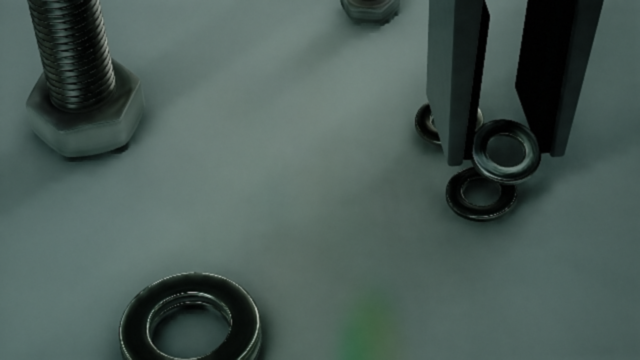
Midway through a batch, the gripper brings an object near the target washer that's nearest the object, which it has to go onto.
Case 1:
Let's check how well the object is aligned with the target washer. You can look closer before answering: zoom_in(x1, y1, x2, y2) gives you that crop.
zoom_in(410, 60, 620, 270)
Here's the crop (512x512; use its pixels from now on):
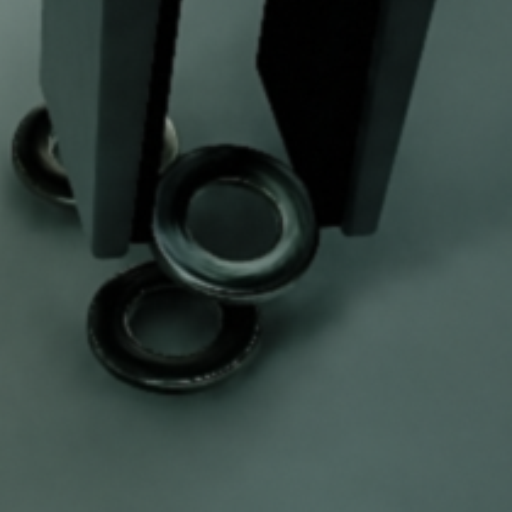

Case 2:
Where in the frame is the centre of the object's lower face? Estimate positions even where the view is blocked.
x=230, y=227

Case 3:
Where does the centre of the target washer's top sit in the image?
x=174, y=319

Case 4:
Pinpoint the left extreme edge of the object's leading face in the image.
x=143, y=218

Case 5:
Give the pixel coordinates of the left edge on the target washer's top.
x=85, y=316

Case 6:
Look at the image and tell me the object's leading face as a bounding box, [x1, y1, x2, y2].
[143, 151, 317, 305]

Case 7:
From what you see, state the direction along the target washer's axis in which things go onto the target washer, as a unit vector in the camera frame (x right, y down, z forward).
[0.05, 0.68, 0.73]

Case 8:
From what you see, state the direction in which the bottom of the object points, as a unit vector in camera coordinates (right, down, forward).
[-0.08, 0.47, 0.88]

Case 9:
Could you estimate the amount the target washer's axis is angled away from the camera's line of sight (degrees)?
43 degrees

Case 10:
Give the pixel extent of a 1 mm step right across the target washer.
8.9

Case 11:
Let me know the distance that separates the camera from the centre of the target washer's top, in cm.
47.6 cm

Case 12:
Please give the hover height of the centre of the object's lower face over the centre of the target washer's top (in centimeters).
0.92 cm

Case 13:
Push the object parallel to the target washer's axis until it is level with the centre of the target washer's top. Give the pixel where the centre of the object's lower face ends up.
x=228, y=284

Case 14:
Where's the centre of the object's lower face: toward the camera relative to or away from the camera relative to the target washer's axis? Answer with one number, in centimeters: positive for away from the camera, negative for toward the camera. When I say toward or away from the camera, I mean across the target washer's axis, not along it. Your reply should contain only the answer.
0.56

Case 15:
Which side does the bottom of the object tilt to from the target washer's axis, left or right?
Left

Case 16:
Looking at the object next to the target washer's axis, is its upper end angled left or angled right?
Right

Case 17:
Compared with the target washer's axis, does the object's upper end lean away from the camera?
No
